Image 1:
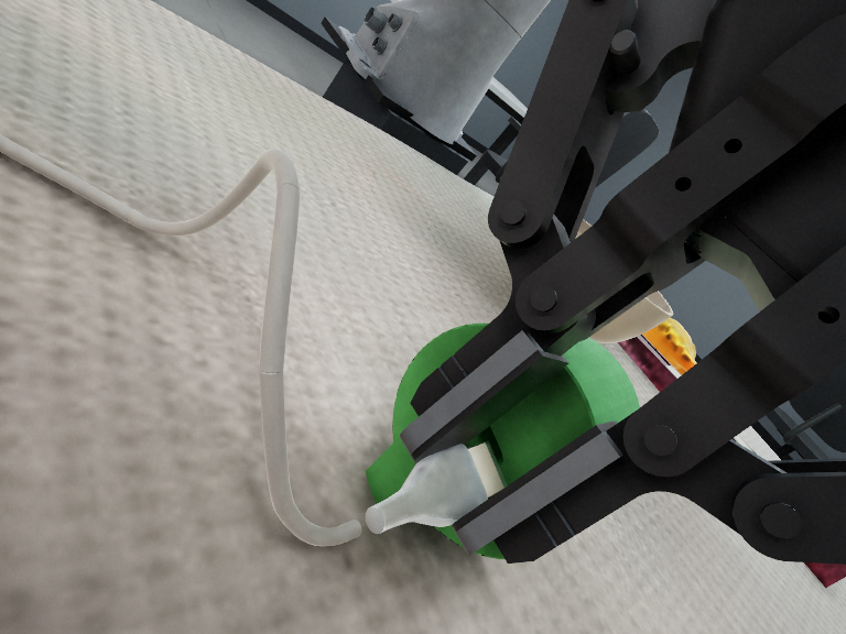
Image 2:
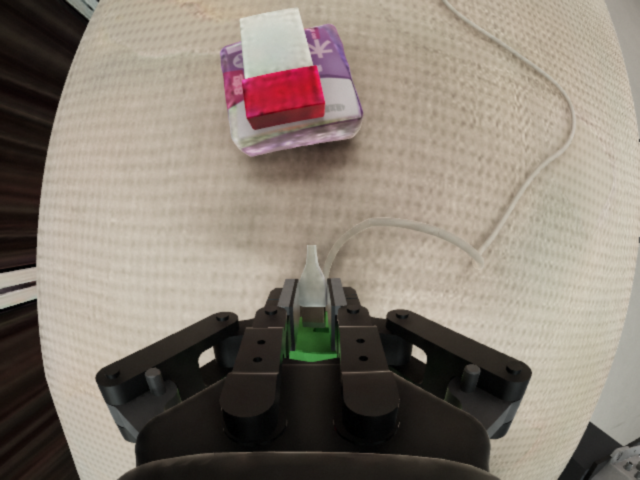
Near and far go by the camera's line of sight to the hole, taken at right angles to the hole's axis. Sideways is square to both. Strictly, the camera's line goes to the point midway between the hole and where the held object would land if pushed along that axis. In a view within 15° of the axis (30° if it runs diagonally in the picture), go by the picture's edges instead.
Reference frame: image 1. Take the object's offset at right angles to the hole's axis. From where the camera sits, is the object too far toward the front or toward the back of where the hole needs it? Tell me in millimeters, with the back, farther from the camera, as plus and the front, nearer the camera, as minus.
-2.0 mm
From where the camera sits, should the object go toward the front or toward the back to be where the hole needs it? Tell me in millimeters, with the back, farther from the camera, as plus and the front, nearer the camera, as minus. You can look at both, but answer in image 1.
+2.0 mm
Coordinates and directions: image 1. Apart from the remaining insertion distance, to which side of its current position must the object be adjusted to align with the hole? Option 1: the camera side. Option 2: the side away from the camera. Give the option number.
2
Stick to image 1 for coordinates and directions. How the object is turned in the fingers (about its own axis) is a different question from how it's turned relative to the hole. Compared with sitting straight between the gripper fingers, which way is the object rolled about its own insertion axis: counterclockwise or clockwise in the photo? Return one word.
clockwise
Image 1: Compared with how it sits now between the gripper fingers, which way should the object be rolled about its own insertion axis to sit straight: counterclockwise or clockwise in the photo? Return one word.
counterclockwise
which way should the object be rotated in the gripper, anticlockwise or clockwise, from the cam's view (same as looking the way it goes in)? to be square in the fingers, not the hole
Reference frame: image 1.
anticlockwise
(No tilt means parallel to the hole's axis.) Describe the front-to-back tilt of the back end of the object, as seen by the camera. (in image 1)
Leaning away from the camera
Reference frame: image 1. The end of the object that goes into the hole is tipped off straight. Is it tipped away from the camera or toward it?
toward
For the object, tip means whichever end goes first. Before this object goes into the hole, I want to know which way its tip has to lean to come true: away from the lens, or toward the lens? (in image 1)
Away from the lens
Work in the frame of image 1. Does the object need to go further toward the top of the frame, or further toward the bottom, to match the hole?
Further toward the top
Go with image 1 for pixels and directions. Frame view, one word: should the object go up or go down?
up
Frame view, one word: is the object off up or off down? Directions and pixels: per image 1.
down
